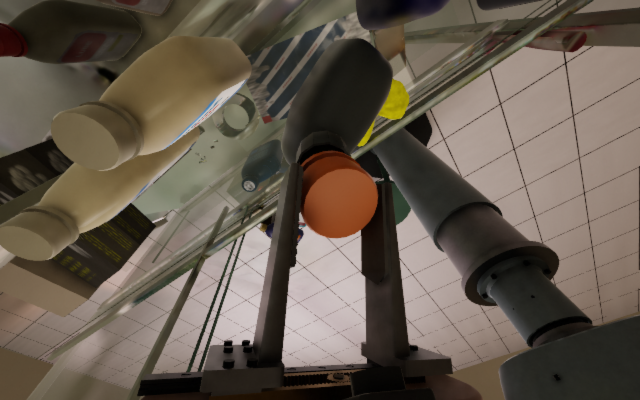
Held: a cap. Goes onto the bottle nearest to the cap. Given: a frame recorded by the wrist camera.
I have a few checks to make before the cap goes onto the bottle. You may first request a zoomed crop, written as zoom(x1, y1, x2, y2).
zoom(260, 120, 380, 240)
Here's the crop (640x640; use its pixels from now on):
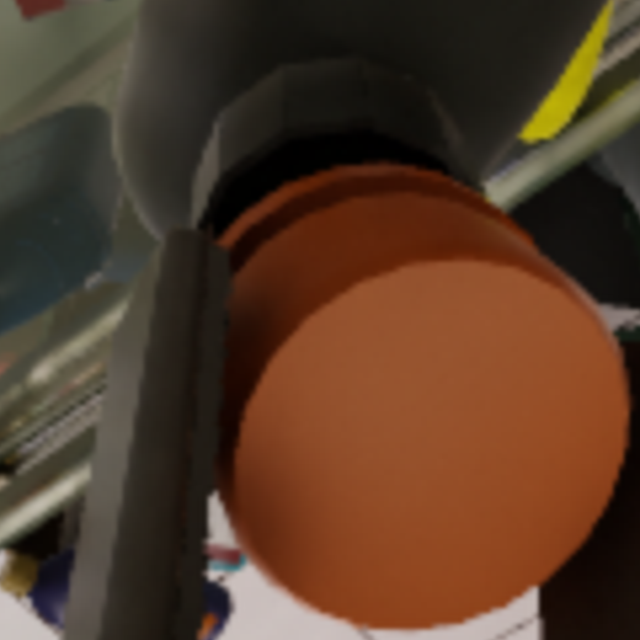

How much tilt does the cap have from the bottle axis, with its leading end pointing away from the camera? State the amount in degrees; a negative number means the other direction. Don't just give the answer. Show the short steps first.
Leading end at (365, 356)
20 mm back along its center line: (413, 423)
If it were straight, that would be at (380, 450)
The difference has a component of 18.5 px toward the camera
At about 8.0 px/mm, that's 18.5 / 8.0 = 2.3 mm
Its tail end leans asin(2.3 / 20) = 7° that way, so its leading end points away from the camera
=> 7

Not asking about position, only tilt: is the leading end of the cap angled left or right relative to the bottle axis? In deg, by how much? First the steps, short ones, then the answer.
Leading end at (365, 356)
20 mm back along its center line: (413, 423)
If it were straight, that would be at (380, 450)
The difference has a component of 36.3 px right
At about 9.6 px/mm, that's 36.3 / 9.6 = 3.8 mm
Its tail end leans asin(3.8 / 20) = 11° that way, so its leading end points left
=> Left, 11 degrees

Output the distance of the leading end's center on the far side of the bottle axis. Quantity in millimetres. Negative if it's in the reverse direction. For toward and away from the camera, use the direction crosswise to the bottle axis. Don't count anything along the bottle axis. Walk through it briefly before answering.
Leading end at (365, 356), bottle at (343, 268)
Gap along the axis ≈ 17.3 mm
Pushed straight on, it lands at (355, 290)
Its miss has a component of 23.6 px away from the camera
Scale that way ≈ 7.03 px/mm
Offset = 23.6 / 7.03 = 3.4 mm
=> 3.4
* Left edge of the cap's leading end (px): (175, 400)
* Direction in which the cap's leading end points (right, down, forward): [-0.22, -0.40, 0.89]
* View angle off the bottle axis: 26 degrees
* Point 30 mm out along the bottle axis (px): (361, 388)
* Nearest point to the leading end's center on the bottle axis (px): (353, 333)
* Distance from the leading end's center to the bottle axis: 3.5 mm
